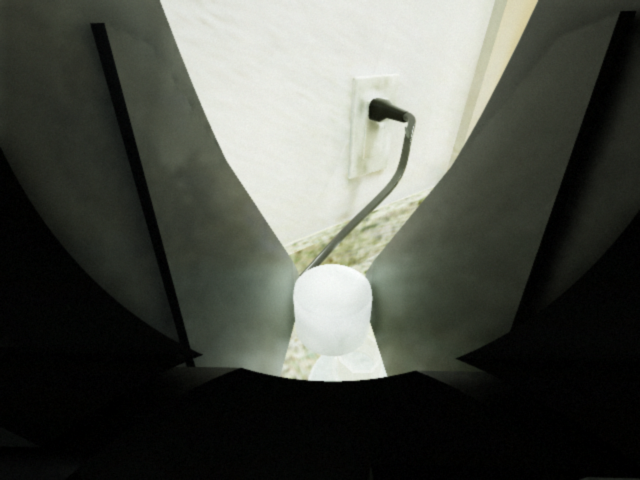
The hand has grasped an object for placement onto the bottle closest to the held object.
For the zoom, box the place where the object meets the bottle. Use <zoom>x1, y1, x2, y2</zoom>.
<zoom>250, 260, 450, 460</zoom>
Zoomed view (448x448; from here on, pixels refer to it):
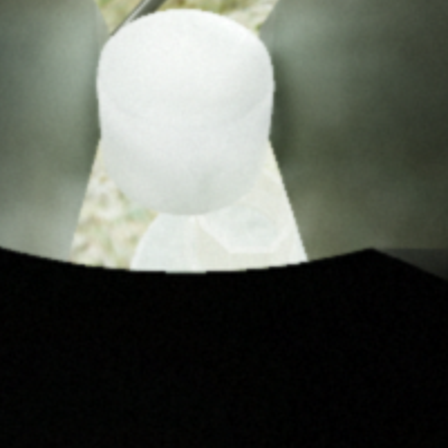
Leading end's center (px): x=183, y=141
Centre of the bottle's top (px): x=245, y=204
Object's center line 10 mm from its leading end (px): x=184, y=100
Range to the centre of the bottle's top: 14.3 cm
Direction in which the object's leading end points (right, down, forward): [0.01, 0.85, 0.53]
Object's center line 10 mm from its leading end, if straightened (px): x=184, y=104
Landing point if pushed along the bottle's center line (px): x=182, y=249
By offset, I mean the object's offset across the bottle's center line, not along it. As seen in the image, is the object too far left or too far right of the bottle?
Too far left
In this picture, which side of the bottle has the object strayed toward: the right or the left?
It has strayed toward the left.
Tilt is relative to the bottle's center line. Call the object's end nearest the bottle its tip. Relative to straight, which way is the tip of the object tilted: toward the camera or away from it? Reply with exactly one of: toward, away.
toward
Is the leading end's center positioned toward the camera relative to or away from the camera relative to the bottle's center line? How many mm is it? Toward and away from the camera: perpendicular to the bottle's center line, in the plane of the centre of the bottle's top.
12.2 mm toward
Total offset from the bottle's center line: 17.8 mm
